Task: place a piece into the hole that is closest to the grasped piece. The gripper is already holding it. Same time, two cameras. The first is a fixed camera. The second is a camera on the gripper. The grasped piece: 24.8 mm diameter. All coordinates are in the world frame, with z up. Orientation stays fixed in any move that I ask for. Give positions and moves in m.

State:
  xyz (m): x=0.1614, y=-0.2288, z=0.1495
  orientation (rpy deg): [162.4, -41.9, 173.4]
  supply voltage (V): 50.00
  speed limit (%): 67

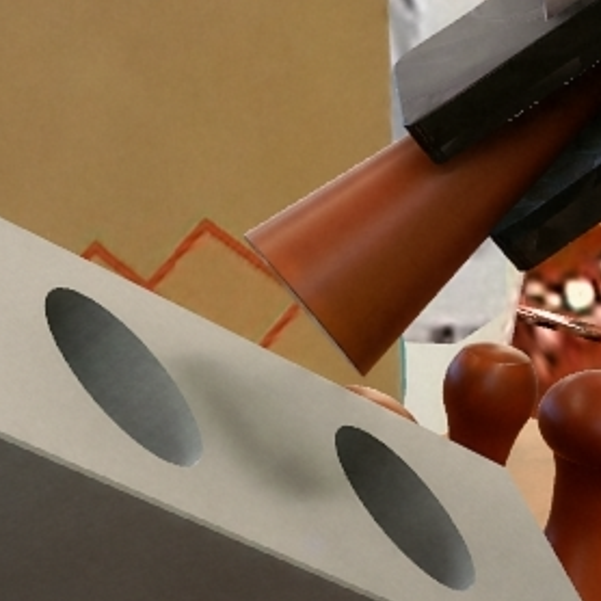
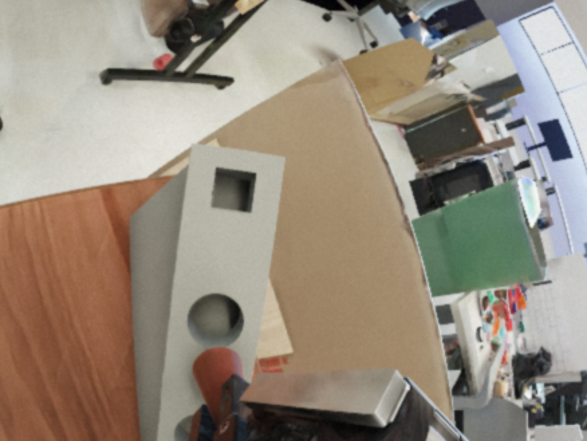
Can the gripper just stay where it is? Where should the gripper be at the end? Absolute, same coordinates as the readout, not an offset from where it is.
x=0.1614, y=-0.2288, z=0.1495
